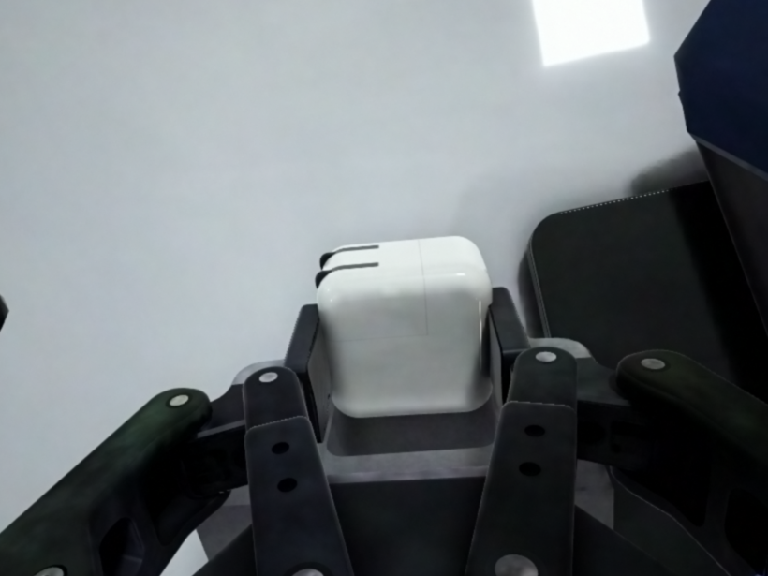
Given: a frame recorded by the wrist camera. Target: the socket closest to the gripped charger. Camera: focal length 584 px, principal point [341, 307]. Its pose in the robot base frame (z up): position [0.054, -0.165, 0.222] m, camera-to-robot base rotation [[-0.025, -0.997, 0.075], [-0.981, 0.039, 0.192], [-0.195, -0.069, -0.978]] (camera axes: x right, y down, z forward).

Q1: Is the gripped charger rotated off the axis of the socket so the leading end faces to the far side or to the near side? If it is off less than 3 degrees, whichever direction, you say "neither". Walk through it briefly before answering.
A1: Leading end at [410, 392]
30 mm back along its center line: [404, 304]
If it were straight, that would be at [395, 304]
The difference has a component of 1.0 px to the near side
At about 1.56 px/mm, that's 1.0 / 1.56 = 0.6 mm
Its rear end leans asin(0.6 / 30) = 1° that way, so its leading end points to the far side
Answer: neither
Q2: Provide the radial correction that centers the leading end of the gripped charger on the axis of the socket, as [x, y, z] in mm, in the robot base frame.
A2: [-4.7, -0.3, 7.9]
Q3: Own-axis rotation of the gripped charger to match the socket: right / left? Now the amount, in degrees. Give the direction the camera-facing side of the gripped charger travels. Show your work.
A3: Across its leading end, its midline runs from [346, 396] to [476, 389]
Matched to the socket, that would run from [347, 394] to [476, 391]
So it's rolled about 3° right
Answer: left, 3 degrees
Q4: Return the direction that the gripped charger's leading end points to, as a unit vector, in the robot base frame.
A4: [-0.85, 0.01, -0.52]
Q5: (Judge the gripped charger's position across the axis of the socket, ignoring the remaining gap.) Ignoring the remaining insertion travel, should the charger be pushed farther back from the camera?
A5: No.
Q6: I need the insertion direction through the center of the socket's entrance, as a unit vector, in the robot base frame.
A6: [-0.86, -0.07, -0.51]
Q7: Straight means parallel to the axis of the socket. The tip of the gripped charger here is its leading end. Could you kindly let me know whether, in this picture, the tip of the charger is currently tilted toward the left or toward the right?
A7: The tip is tilted toward the left.
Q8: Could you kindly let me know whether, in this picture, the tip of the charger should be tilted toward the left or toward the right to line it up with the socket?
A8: The tip should be tilted toward the right.
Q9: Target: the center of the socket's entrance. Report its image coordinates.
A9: [411, 416]
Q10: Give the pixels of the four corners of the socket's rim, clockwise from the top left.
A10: [338, 392], [489, 379], [501, 446], [323, 458]
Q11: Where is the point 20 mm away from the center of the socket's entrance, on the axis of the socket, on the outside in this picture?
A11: [400, 357]
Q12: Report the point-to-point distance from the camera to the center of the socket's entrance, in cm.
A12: 17.3 cm
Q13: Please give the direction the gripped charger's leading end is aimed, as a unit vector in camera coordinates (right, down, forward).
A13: [0.12, 0.89, 0.45]
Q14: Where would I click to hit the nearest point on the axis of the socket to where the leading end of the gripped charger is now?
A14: [410, 411]
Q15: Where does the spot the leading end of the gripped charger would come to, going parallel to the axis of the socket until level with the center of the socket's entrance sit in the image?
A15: [411, 397]
